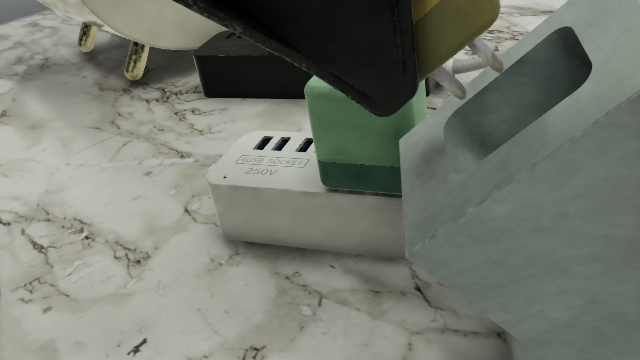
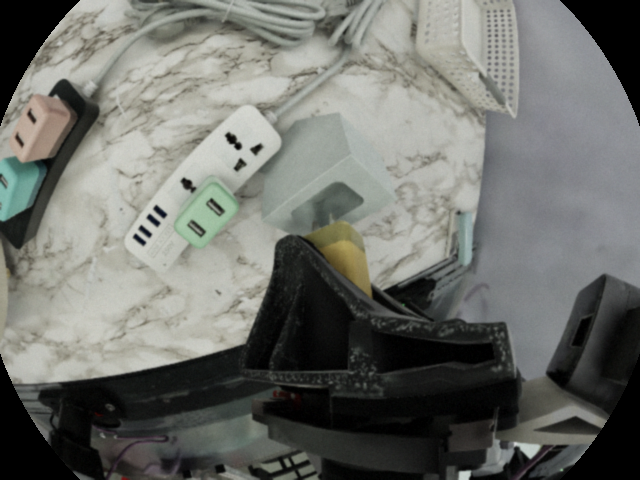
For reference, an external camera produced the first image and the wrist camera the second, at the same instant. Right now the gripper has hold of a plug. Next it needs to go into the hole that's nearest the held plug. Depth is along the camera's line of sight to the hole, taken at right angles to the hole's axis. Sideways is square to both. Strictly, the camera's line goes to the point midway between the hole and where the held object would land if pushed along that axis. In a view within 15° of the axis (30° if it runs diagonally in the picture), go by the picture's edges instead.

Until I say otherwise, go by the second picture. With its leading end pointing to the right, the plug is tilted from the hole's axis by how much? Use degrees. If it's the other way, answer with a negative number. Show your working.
Leading end at (323, 217)
20 mm back along its center line: (325, 244)
If it were straight, that would be at (326, 244)
The difference has a component of 0.9 px to the left
At about 1.69 px/mm, that's 0.9 / 1.69 = 0.5 mm
Its back end leans asin(0.5 / 20) = 1° that way, so its leading end points to the right
=> 1
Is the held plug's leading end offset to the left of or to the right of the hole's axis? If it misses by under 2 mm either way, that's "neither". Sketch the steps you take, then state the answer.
Leading end at (323, 217), hole at (326, 207)
Gap along the axis ≈ 8.3 mm
Pushed straight in, it lands at (322, 207)
Its miss has a component of 4.4 px to the left
Scale that way ≈ 1.51 px/mm
Offset = 4.4 / 1.51 = 2.9 mm
=> Left
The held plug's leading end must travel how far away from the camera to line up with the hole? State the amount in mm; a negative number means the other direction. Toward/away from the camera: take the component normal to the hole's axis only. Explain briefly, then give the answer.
The second picture: leading end at (323, 217), hole at (326, 207)
The first picture: leading end at (482, 82), hole at (509, 100)
Let g be the gap along the axis, d the offset away from the second picture's camera, and s the offset to the right in the second picture
s ≈ -2.9 mm
In the second picture it looks 6.0 mm out along the axis: 0.78 g + 0.62 d + 0.01 s = 6.0
In the first picture it looks 8.6 mm out along the axis: 0.87 g - 0.3 d - 0.4 s = 8.6
Solving: g = 8.3 mm, d = -0.7 mm
=> 0.7
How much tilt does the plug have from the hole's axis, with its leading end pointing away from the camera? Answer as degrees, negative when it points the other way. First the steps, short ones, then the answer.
If it were straight, the plug would be seen about 54° from end-on
It's seen about 53° from end-on
Its back end leans 54 - 53 = 1° nearer to the camera, so its leading end points further from the camera
=> 1
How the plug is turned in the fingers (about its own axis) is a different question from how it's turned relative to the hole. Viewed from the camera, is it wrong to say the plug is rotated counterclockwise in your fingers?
Yes
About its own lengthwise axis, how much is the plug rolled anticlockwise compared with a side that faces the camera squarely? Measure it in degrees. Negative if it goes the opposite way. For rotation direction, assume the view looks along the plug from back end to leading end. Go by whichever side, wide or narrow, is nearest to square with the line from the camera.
32
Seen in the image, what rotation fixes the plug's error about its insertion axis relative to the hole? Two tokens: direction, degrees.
anticlockwise 8
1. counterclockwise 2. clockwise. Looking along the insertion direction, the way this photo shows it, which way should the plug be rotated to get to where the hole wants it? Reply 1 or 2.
1
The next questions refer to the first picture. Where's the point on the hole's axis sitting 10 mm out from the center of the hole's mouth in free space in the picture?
(485, 78)
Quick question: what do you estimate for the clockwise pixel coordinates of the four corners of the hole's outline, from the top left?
(441, 121), (567, 19), (598, 74), (450, 183)
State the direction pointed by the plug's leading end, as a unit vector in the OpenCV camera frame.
[0.76, 0.56, 0.34]
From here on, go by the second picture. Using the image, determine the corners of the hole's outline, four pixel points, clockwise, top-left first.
(287, 214), (338, 178), (367, 201), (317, 230)
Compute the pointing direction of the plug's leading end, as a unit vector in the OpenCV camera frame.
[-0.05, -0.85, 0.52]
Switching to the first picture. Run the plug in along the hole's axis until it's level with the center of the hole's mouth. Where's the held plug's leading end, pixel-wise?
(502, 100)
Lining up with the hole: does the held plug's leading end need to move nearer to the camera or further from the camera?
Nearer
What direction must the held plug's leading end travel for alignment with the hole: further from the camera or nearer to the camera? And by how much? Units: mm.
2.7 mm nearer
